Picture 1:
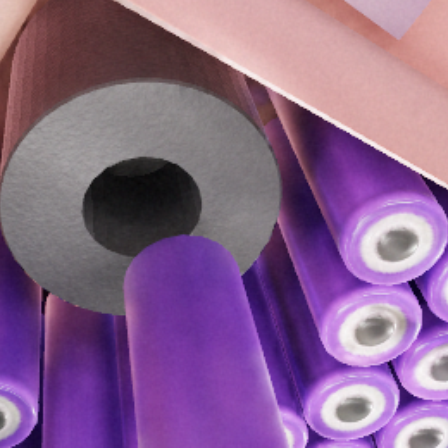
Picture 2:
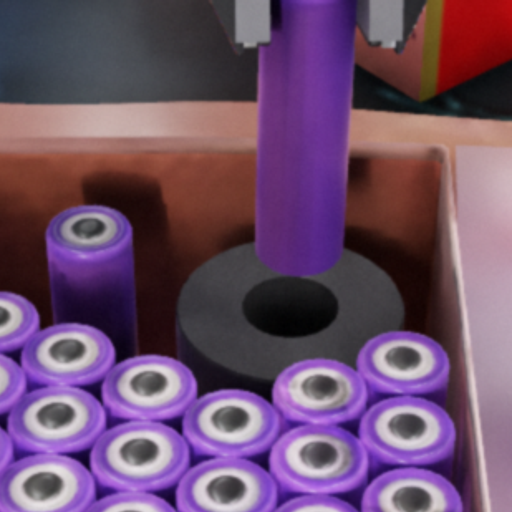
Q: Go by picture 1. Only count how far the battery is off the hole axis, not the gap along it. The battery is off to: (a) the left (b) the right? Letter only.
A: b

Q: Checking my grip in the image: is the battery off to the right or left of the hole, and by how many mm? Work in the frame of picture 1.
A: Right, 4.4 mm

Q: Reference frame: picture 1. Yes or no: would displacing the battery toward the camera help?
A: Yes

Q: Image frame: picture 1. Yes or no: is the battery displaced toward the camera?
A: No

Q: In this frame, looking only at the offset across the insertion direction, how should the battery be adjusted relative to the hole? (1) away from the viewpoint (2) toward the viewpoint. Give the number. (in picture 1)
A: 2
